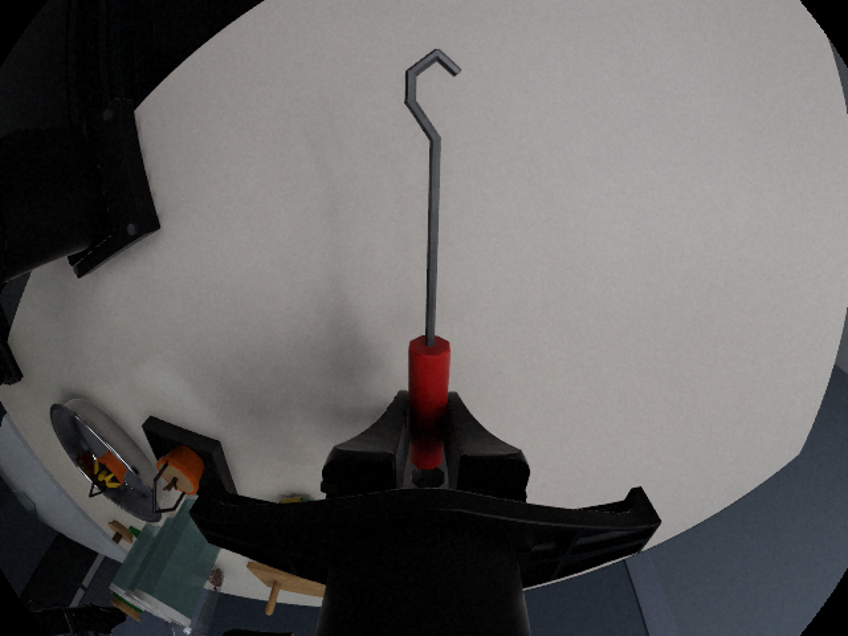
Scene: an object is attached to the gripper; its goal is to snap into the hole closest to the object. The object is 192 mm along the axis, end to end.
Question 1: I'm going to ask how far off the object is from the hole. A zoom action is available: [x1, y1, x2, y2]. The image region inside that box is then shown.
[330, 360, 490, 520]
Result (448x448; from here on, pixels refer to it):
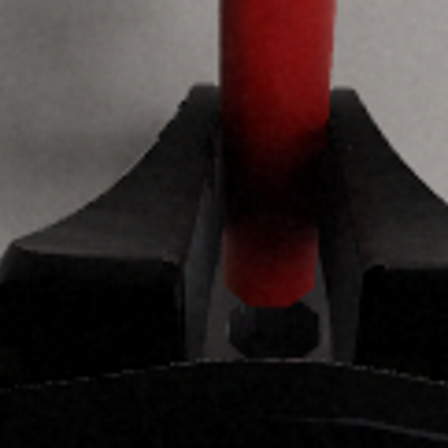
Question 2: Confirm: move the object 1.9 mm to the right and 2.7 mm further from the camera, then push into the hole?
Yes. It's already straight, so go ahead.
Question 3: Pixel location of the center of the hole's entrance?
[273, 328]
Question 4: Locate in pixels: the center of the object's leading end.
[268, 275]
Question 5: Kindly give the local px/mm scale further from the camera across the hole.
3.5
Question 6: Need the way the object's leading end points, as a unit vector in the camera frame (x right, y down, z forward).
[-0.02, 0.90, 0.44]
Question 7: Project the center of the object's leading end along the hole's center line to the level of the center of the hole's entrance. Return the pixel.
[264, 337]
